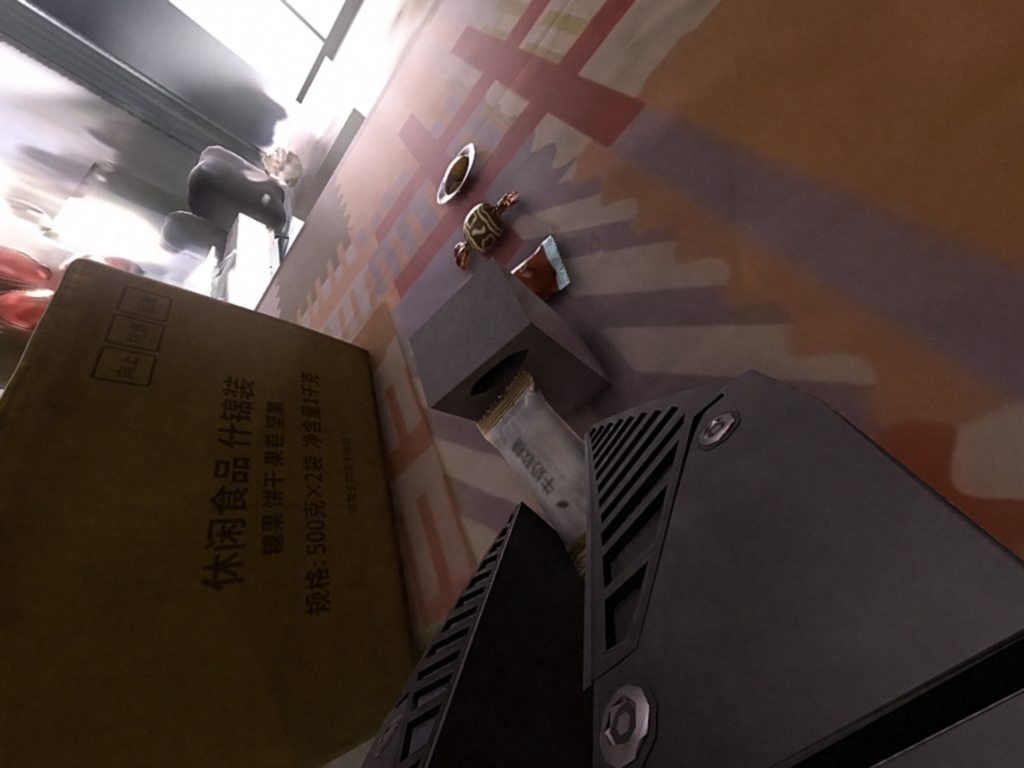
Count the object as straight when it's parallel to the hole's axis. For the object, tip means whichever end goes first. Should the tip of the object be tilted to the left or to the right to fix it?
The tip should be tilted to the right.
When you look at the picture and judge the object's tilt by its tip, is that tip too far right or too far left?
The tip is too far left.
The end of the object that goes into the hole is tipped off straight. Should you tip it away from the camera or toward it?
toward
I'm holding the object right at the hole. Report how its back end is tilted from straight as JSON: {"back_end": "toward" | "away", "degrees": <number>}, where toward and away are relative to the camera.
{"back_end": "toward", "degrees": 4}
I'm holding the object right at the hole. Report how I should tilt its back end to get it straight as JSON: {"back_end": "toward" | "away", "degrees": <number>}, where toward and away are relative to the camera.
{"back_end": "away", "degrees": 4}
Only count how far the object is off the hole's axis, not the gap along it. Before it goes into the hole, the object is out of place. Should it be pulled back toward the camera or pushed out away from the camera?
Pulled back
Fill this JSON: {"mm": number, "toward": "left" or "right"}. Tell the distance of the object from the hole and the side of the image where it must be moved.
{"mm": 3.0, "toward": "right"}
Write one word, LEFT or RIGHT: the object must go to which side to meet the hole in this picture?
RIGHT
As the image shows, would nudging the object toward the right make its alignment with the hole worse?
No
